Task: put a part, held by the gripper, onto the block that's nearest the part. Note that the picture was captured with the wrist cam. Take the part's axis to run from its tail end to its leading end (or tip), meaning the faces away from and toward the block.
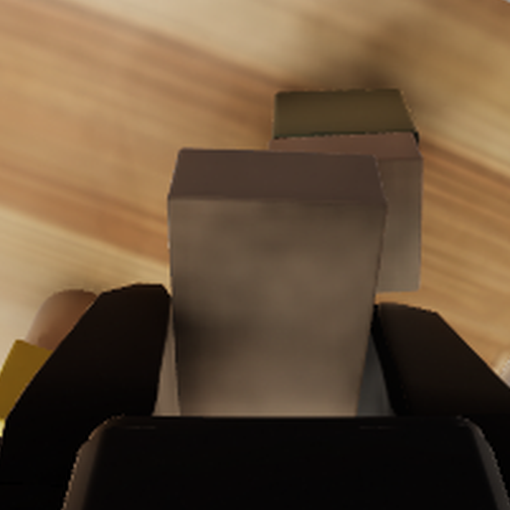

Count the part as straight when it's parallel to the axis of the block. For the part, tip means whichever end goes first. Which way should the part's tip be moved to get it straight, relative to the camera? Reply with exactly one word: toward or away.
away
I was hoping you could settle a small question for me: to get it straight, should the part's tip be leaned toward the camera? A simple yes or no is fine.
No
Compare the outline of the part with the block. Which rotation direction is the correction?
Counterclockwise
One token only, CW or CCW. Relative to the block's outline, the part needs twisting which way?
CCW
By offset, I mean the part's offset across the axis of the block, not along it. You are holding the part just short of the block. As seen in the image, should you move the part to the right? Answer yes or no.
Yes
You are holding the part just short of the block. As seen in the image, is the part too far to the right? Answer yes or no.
No
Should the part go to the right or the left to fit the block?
It should go to the right.
